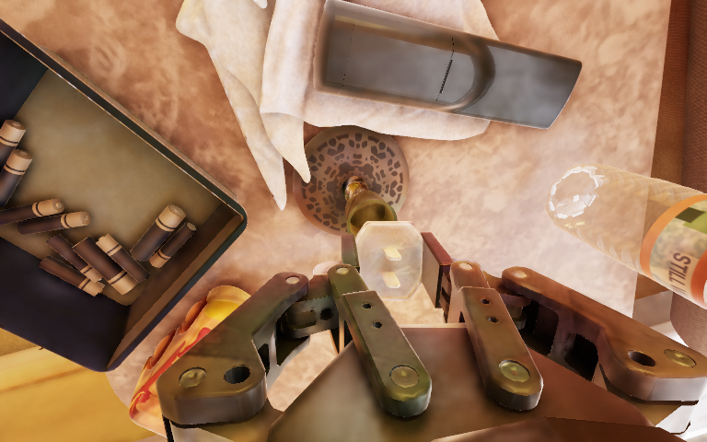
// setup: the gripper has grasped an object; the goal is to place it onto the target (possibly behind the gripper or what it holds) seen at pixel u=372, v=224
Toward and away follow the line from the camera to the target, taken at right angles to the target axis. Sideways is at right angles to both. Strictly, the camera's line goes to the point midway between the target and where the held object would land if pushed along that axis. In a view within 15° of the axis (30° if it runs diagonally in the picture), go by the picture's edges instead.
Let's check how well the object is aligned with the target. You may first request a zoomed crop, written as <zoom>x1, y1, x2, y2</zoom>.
<zoom>300, 160, 450, 310</zoom>
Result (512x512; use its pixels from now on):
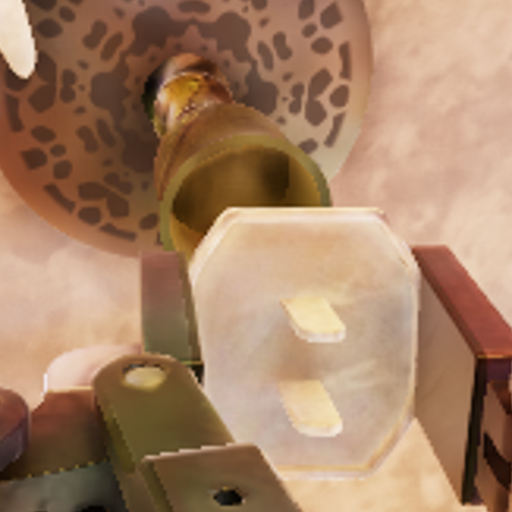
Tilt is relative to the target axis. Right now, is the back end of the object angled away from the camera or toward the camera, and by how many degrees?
Toward the camera, 12.5 degrees
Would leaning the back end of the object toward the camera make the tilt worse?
Yes
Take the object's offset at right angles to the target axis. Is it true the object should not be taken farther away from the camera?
Yes
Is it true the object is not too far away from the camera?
No
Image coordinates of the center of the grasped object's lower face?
(298, 341)
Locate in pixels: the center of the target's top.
(246, 218)
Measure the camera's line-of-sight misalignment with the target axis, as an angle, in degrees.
25.3
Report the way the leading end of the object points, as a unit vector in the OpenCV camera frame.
[-0.07, -0.17, 0.98]
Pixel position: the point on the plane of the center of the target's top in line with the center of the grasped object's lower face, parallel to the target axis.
(255, 253)
